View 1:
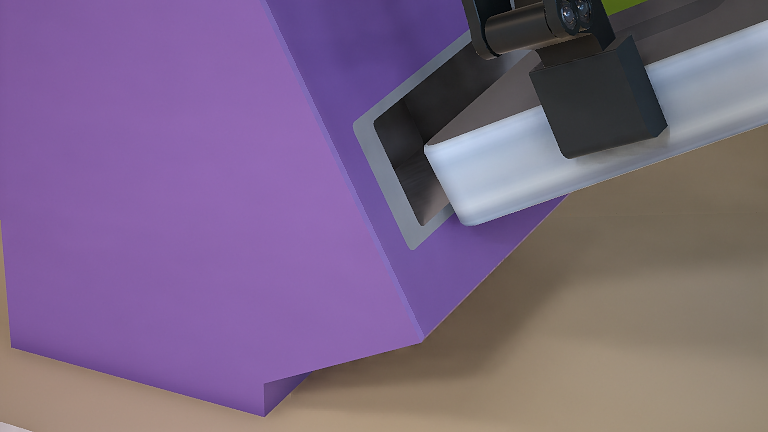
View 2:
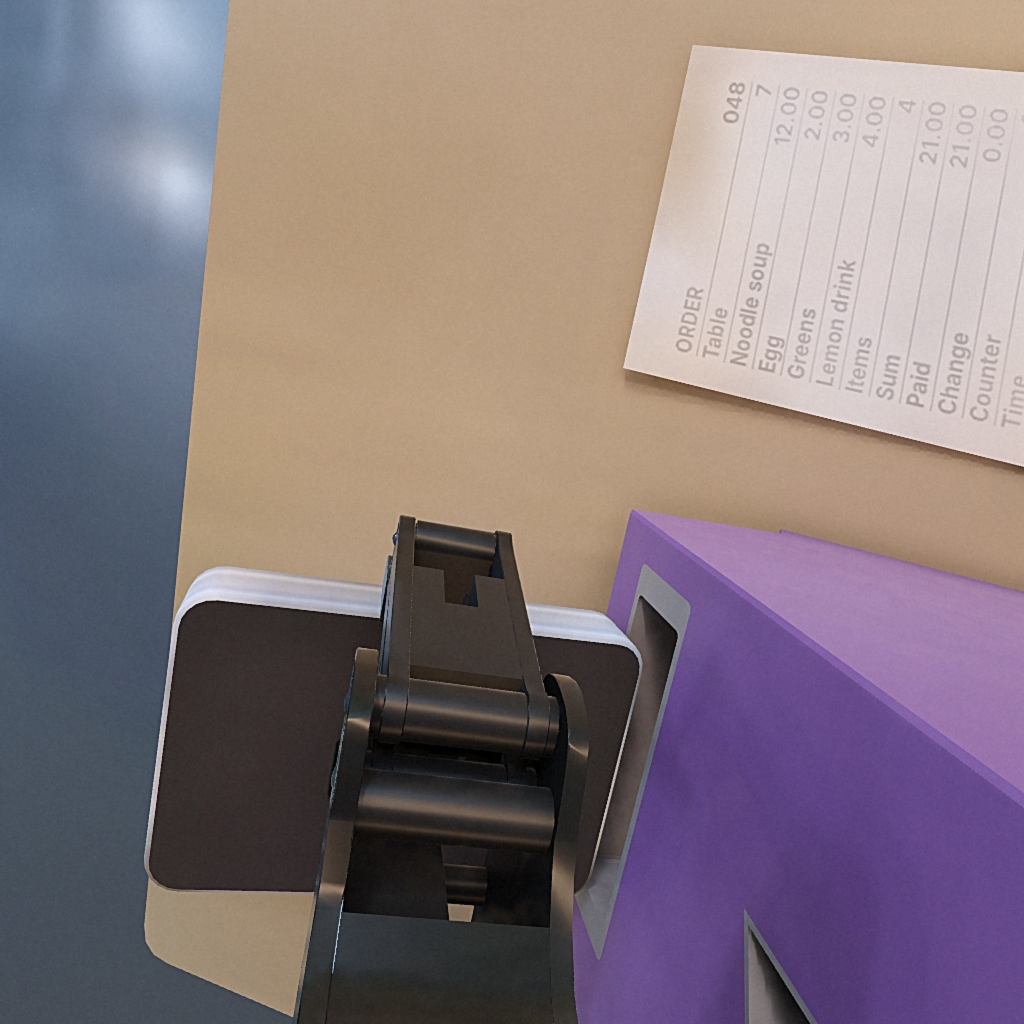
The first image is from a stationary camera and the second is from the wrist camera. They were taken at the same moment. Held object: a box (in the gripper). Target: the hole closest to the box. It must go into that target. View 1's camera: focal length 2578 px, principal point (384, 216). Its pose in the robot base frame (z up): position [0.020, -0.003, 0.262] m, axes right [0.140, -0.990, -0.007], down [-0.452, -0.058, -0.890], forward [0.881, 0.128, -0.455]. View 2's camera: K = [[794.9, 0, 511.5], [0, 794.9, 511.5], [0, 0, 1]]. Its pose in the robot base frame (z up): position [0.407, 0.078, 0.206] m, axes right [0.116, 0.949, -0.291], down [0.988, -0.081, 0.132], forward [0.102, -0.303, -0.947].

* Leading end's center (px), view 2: (604, 755)

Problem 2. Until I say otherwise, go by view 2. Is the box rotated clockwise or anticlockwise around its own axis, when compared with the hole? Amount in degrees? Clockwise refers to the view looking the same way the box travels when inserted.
0°

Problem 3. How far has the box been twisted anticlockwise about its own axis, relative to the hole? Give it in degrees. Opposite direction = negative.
0
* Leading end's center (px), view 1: (496, 134)
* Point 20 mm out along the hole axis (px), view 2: (529, 748)
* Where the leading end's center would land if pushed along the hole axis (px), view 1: (492, 135)
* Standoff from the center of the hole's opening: 0.9 mm

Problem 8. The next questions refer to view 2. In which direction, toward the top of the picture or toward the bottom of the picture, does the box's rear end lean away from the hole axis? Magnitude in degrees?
Down, 1°
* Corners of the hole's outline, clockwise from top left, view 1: (371, 122), (515, 5), (558, 102), (421, 228)
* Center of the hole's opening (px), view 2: (621, 756)
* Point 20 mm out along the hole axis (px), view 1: (554, 84)

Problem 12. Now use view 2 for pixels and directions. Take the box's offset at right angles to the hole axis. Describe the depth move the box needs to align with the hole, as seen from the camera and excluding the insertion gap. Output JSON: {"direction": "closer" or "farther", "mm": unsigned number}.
{"direction": "closer", "mm": 7.9}

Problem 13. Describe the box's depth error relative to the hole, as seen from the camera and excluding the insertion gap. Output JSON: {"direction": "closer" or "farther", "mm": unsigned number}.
{"direction": "farther", "mm": 7.9}
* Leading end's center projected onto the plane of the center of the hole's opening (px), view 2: (608, 755)
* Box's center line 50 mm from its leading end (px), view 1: (708, 55)
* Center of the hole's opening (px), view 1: (470, 111)

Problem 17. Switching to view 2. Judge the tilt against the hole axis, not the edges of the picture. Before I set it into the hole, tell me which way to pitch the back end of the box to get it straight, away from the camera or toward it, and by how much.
Away from the camera by 2°

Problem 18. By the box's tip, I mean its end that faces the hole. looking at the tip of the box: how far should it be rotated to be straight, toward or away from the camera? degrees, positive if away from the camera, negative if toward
-2°
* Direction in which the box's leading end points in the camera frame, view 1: [-0.77, 0.28, 0.58]
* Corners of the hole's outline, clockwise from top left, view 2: (639, 593), (679, 633), (602, 928), (575, 857)
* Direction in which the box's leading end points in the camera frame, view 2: [0.95, 0.15, 0.26]
